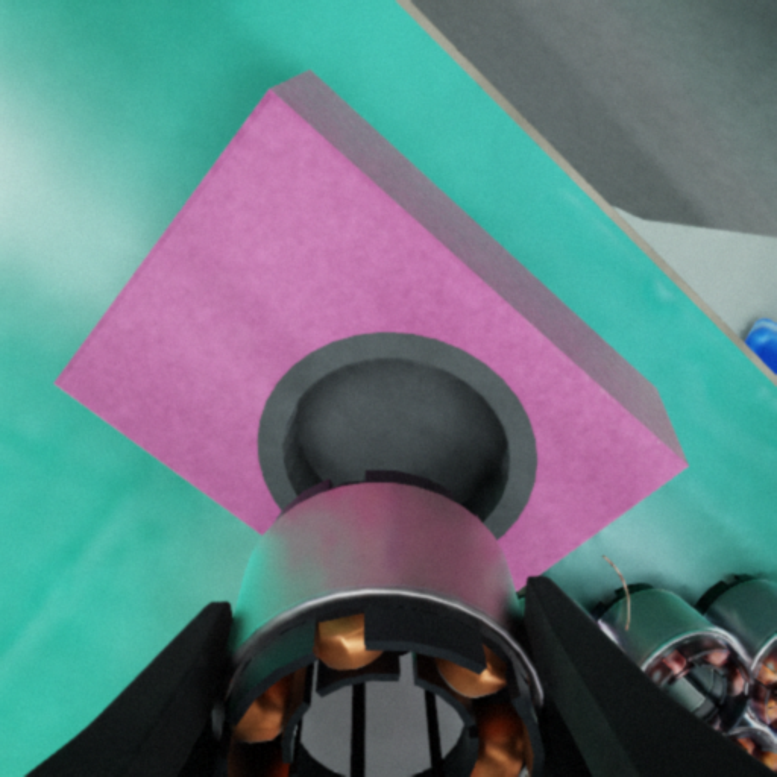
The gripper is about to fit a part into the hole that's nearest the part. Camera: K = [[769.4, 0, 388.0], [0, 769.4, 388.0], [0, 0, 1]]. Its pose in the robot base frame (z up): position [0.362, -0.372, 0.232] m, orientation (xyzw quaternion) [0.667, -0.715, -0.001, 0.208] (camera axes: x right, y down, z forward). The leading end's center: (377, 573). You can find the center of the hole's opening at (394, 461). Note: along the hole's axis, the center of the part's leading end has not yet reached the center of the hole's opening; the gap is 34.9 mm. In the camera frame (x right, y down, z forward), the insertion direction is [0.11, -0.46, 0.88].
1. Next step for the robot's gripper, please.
Swing the part's back end 7° left and 7° away from the camera, pivoting on its leading end. Then push it straight in.
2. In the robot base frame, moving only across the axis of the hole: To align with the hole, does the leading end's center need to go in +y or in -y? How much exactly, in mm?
+y, 0.7 mm
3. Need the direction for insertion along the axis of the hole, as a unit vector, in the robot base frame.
[0.18, -0.40, -0.90]
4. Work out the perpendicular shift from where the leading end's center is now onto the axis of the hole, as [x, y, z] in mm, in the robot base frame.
[0.5, 0.7, -0.2]
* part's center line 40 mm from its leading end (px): (380, 765)
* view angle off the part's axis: 36°
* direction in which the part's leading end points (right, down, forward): [-0.02, -0.38, 0.93]
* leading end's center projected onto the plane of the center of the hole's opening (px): (398, 463)
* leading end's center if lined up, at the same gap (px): (373, 570)
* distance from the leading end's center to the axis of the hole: 0.9 mm
